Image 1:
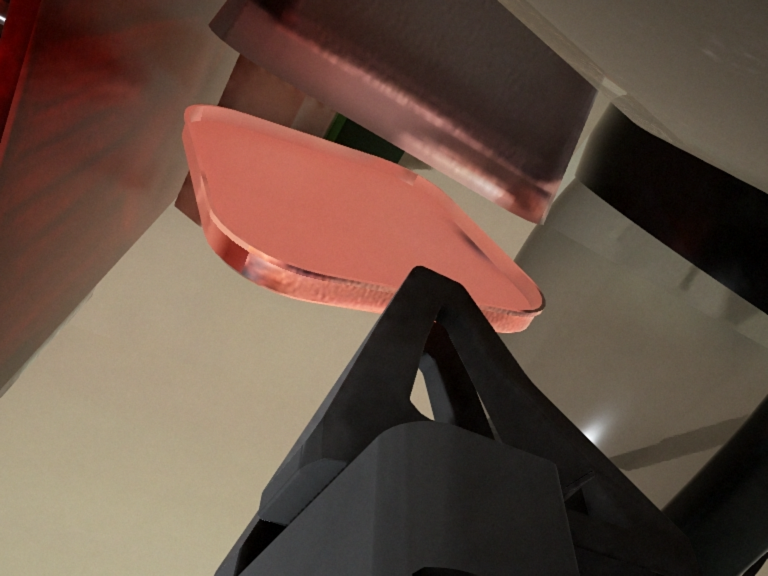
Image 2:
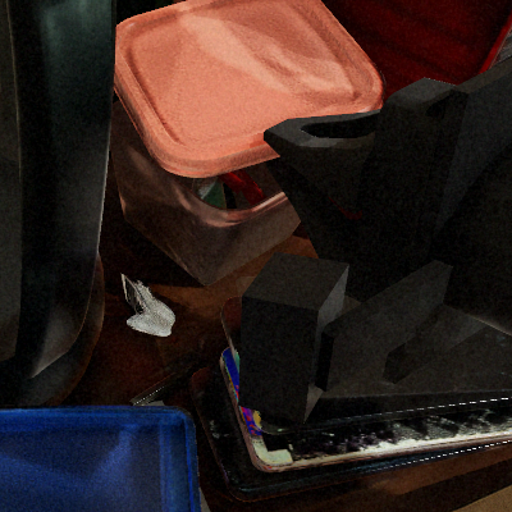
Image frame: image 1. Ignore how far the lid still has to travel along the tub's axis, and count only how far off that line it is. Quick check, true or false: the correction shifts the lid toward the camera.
False

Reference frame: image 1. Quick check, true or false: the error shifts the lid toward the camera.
True

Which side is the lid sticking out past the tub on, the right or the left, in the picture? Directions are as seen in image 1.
right

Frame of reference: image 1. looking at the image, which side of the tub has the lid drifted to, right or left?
right

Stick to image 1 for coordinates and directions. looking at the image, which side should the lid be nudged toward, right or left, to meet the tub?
left

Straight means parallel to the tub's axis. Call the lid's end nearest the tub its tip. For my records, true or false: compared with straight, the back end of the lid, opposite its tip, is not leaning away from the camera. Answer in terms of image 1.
False

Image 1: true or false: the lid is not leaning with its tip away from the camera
true

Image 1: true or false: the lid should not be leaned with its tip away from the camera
false

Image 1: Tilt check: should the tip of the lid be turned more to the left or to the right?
right

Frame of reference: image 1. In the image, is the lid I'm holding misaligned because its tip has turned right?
No
